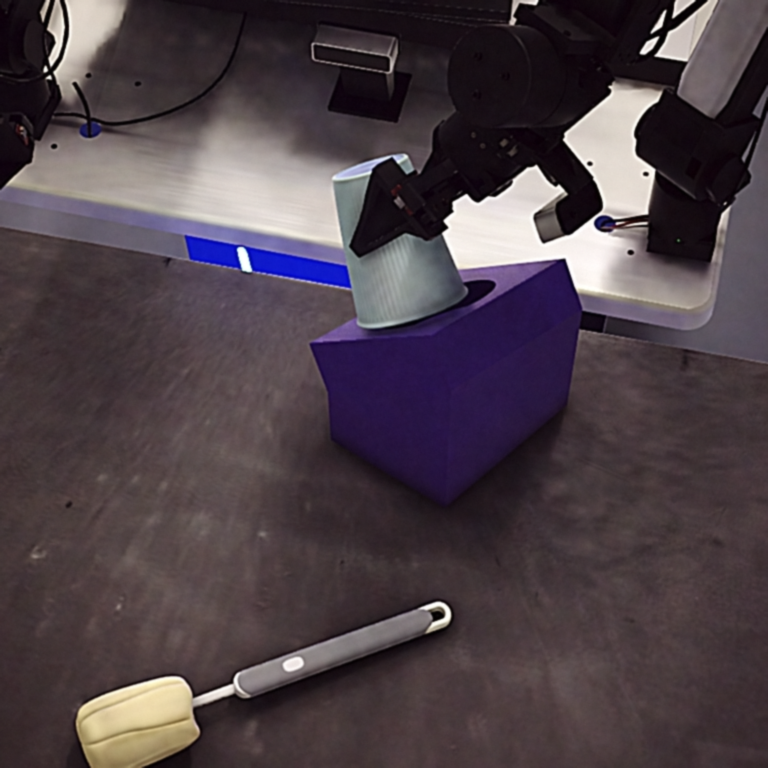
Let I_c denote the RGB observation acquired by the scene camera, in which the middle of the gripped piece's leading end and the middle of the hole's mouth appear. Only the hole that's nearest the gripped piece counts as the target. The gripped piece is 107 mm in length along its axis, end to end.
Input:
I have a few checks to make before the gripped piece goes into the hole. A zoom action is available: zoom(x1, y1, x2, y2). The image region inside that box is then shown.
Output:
zoom(210, 80, 540, 410)
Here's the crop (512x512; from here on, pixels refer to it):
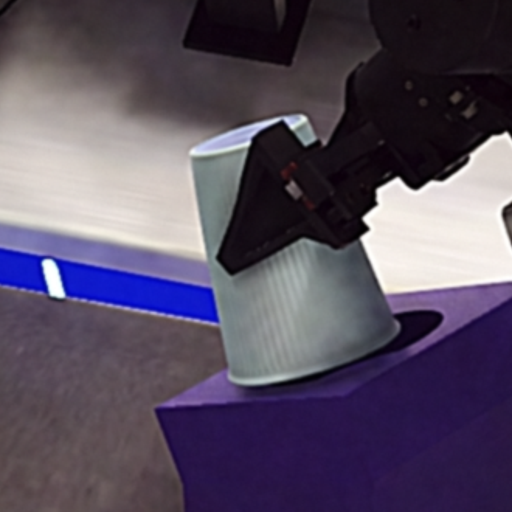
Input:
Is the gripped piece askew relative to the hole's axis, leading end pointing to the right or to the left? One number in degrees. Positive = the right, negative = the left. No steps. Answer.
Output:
-3
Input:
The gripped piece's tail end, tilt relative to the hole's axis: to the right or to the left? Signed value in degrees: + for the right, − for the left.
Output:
3
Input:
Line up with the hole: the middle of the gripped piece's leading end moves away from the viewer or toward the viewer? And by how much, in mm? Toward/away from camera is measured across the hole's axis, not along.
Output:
Can't tell exactly from this view: probably between 2.0 mm toward and 12.0 mm away. I'd look again from closer, or from another side.
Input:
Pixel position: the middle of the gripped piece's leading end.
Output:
(315, 353)
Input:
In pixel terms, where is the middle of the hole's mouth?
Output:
(352, 346)
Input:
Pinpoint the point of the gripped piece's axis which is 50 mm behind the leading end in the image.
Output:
(284, 251)
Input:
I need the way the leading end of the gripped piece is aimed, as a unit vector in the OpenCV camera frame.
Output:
[0.29, 0.92, 0.27]
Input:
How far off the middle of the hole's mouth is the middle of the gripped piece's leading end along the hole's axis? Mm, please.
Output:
3.7 mm
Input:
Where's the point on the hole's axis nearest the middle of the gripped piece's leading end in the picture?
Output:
(349, 339)
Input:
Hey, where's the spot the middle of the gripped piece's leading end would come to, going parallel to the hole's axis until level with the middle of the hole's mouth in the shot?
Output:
(318, 360)
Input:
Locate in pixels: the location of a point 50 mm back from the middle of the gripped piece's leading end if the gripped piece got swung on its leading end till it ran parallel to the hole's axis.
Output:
(279, 253)
